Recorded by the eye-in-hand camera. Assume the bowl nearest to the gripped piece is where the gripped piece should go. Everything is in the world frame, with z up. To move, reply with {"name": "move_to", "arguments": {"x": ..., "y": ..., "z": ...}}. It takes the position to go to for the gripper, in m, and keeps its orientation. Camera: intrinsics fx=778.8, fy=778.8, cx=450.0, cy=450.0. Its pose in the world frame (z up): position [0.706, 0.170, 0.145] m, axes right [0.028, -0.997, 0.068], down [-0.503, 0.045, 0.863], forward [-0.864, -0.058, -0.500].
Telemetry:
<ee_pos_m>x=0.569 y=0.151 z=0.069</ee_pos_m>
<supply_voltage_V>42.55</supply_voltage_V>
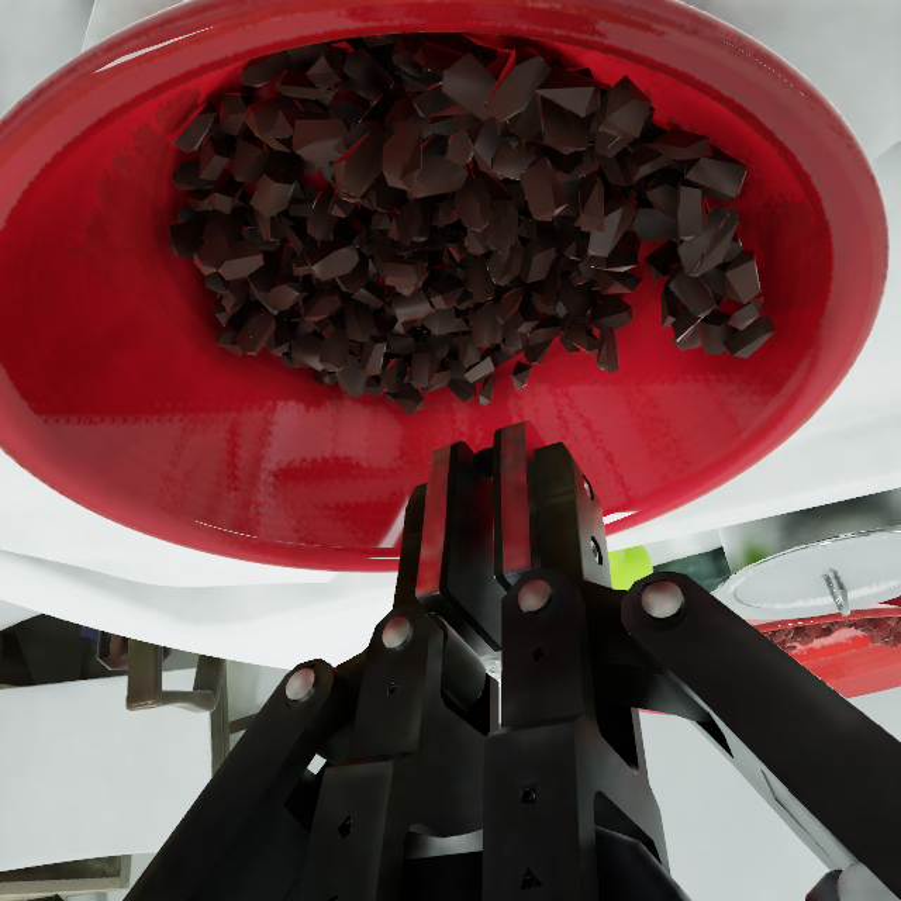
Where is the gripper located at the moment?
x=0.569 y=0.151 z=0.069
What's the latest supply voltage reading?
42.55 V
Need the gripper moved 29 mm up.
{"name": "move_to", "arguments": {"x": 0.569, "y": 0.151, "z": 0.098}}
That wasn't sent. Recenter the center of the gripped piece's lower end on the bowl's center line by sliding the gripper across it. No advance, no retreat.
{"name": "move_to", "arguments": {"x": 0.579, "y": 0.163, "z": 0.069}}
